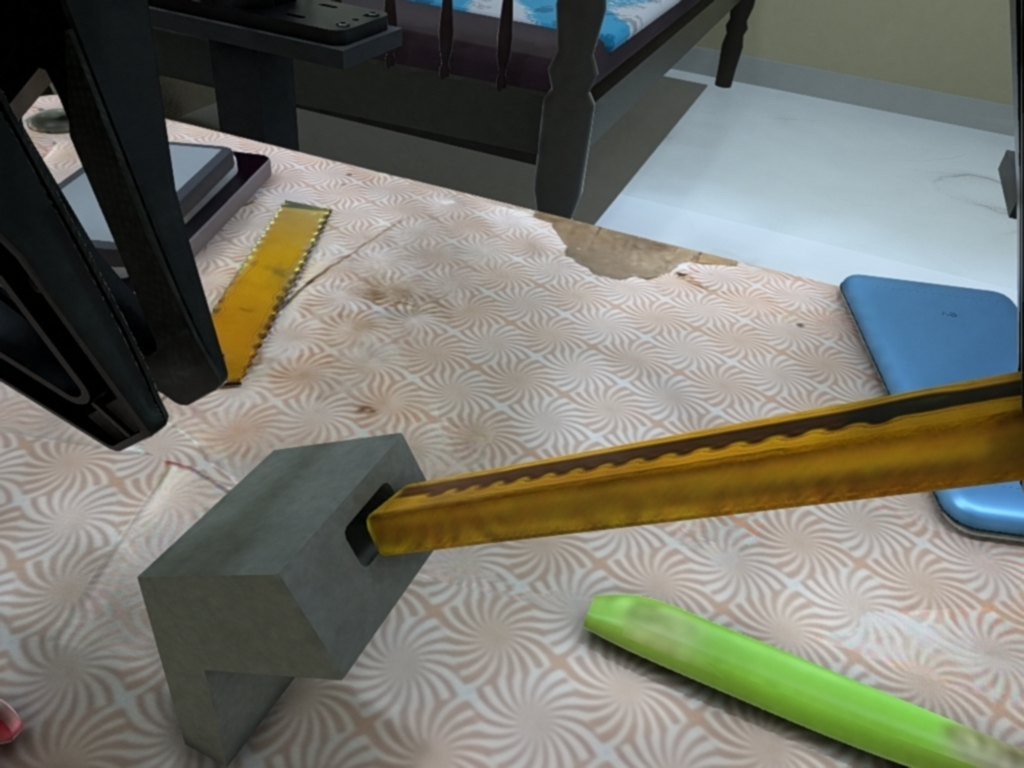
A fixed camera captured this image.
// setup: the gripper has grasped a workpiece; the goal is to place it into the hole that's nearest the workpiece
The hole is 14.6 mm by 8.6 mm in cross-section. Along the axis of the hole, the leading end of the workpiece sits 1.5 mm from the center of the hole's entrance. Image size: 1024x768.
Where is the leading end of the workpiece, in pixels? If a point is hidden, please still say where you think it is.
[393, 519]

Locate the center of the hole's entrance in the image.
[376, 523]

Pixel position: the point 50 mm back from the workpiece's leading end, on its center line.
[644, 481]

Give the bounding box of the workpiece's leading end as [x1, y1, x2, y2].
[359, 481, 424, 559]

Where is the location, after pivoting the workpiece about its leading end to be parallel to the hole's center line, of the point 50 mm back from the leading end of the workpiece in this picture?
[657, 502]

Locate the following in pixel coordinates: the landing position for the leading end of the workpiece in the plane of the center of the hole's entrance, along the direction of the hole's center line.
[387, 519]

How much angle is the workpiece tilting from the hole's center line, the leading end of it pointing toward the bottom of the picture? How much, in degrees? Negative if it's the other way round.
3.6

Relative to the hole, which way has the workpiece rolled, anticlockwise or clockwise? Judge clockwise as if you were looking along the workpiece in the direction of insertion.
clockwise

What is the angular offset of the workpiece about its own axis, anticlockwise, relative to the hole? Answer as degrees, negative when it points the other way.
-9.7

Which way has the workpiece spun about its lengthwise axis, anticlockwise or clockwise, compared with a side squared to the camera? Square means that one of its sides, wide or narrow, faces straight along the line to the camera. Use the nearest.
anticlockwise

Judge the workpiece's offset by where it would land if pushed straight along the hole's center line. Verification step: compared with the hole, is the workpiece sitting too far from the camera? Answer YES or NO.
YES

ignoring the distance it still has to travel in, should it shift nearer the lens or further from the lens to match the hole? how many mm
nearer the lens, 2.9 mm

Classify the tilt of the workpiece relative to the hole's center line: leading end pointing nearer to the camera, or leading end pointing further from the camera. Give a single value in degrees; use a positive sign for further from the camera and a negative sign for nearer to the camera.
3.9

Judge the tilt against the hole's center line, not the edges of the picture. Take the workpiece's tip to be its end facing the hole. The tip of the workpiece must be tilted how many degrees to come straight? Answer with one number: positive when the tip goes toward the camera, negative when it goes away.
+3.9°
